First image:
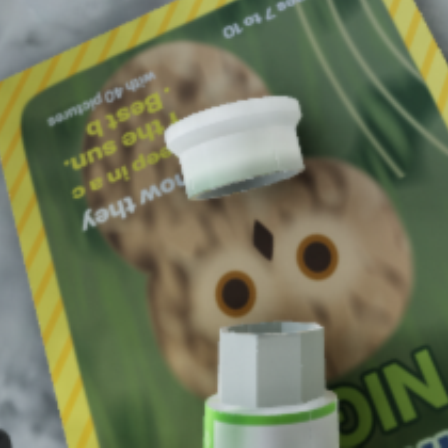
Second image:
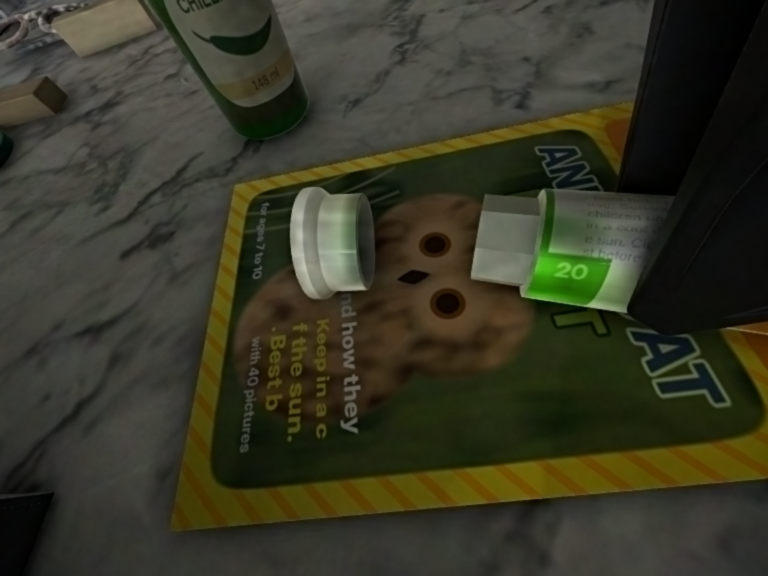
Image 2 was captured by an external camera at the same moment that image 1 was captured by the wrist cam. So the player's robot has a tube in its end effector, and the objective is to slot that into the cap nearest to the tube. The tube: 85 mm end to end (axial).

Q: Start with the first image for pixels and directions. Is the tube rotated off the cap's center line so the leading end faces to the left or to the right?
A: right

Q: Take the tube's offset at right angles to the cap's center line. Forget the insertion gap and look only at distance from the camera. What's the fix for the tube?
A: Move it away from the camera.

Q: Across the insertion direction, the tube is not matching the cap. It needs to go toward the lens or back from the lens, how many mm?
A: Back from the lens, 1.5 mm.
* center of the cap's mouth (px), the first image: x=247, y=184
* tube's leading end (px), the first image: x=271, y=327
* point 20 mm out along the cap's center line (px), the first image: x=266, y=269
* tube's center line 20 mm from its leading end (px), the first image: x=271, y=430
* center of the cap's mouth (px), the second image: x=367, y=242
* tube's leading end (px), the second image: x=477, y=238
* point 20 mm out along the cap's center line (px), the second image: x=433, y=240
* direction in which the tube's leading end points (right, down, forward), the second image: [-0.94, -0.16, 0.29]
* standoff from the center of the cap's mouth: 32.0 mm
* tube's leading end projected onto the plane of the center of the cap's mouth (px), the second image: x=365, y=243
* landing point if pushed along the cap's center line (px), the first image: x=239, y=186

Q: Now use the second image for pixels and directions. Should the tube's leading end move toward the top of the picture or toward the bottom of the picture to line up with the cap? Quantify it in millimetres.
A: up, 0.1 mm
